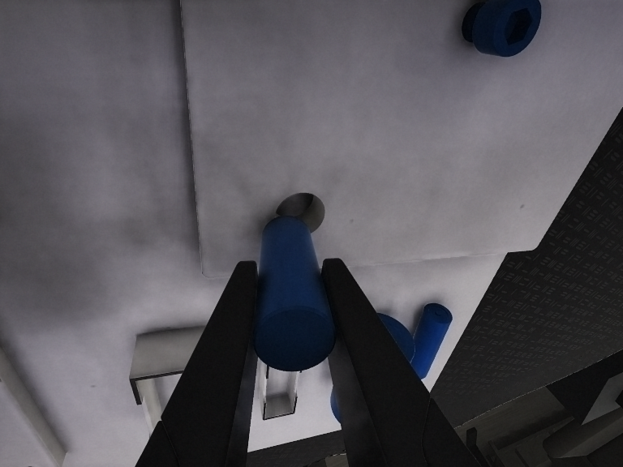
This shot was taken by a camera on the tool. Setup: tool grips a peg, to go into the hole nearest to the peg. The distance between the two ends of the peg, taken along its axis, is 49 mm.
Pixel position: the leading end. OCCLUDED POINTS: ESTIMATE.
[286, 237]
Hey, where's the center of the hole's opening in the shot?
[300, 216]
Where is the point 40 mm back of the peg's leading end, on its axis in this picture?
[292, 313]
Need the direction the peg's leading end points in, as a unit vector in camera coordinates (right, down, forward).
[-0.10, -0.39, 0.91]
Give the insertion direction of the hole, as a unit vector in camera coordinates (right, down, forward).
[-0.27, -0.55, 0.79]
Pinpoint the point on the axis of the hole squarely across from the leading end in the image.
[303, 221]
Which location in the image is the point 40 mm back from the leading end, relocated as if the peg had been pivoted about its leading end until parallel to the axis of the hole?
[322, 335]
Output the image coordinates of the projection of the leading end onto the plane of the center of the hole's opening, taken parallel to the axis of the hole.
[284, 231]
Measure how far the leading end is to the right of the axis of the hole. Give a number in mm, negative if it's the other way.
-7.1
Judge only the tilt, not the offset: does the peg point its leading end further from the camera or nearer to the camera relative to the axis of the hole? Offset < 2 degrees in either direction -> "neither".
further
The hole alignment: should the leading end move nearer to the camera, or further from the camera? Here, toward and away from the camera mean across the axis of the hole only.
nearer
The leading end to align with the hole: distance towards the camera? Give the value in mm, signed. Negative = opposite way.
+3.4
